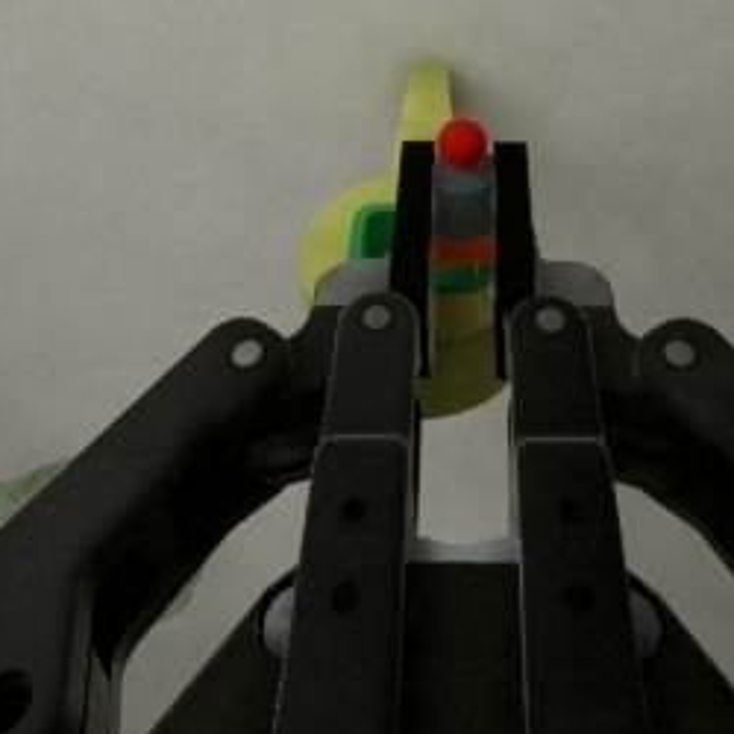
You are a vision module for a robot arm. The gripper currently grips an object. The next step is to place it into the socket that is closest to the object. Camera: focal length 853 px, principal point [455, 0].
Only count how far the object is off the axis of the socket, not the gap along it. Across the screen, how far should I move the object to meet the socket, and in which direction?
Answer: 8.9 mm to the left

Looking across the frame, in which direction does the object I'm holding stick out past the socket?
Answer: To the right.

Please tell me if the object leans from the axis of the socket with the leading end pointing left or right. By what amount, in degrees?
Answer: Right, 1 deg

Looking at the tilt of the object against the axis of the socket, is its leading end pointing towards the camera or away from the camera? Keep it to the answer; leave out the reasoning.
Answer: Away

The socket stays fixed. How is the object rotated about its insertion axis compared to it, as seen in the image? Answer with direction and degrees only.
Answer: counterclockwise 5 degrees

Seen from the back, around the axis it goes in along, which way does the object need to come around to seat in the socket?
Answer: Clockwise

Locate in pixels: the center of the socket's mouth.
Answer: [419, 245]

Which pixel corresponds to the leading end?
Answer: [462, 240]

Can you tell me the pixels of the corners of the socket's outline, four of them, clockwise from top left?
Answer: [366, 210], [476, 210], [479, 285], [355, 285]

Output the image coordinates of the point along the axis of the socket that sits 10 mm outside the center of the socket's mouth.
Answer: [418, 208]

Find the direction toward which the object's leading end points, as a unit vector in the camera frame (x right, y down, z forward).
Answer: [0.01, 0.86, 0.52]

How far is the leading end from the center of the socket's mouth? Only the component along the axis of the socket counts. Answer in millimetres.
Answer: 2.2 mm

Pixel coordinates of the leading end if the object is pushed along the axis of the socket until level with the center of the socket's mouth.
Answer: [462, 248]

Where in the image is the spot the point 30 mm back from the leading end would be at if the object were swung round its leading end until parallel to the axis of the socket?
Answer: [464, 119]
